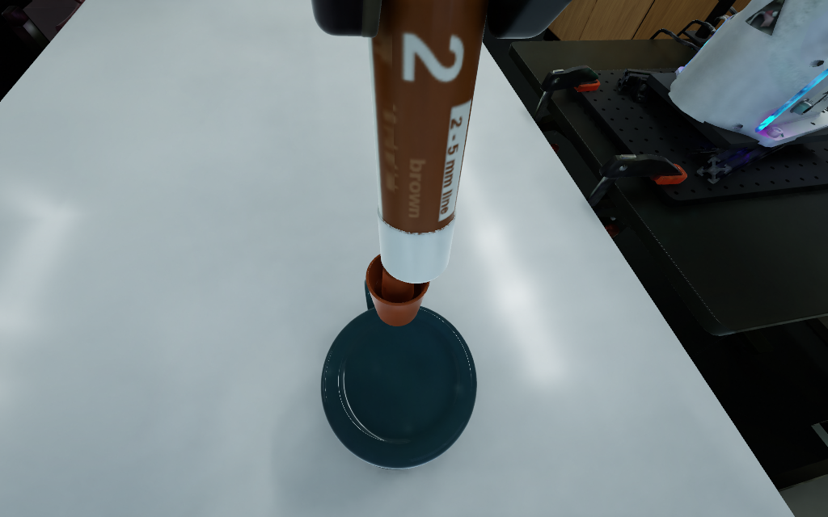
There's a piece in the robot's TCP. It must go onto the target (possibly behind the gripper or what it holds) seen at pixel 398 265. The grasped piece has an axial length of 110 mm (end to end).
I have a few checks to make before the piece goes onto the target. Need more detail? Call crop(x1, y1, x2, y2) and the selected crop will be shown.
crop(340, 170, 490, 320)
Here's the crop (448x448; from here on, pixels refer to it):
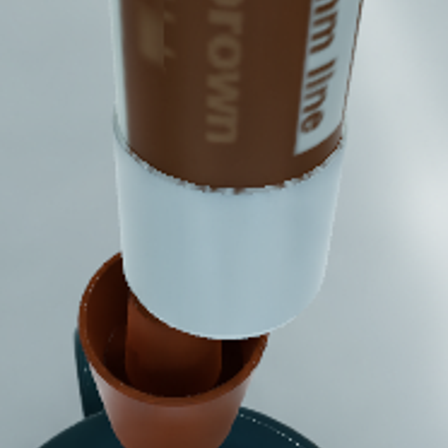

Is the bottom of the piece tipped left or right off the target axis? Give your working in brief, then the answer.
Bottom at (223, 265)
20 mm back along its center line: (233, 77)
If it were straight, that would be at (241, 113)
The difference has a component of 9.5 px left
At about 14.05 px/mm, that's 9.5 / 14.05 = 0.7 mm
Its top leans asin(0.7 / 20) = 2° that way, so its bottom points right
Answer: right

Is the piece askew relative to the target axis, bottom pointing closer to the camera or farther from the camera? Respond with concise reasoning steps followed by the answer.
Bottom at (223, 265)
20 mm back along its center line: (233, 77)
If it were straight, that would be at (241, 113)
The difference has a component of 39.6 px farther from the camera
At about 10.46 px/mm, that's 39.6 / 10.46 = 3.8 mm
Its top leans asin(3.8 / 20) = 11° that way, so its bottom points closer to the camera
Answer: closer
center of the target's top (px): (175, 287)
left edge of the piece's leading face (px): (123, 260)
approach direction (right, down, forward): [-0.06, 0.53, 0.84]
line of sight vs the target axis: 31°
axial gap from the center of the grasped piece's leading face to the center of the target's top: 4.7 mm
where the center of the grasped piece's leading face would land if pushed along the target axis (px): (220, 292)
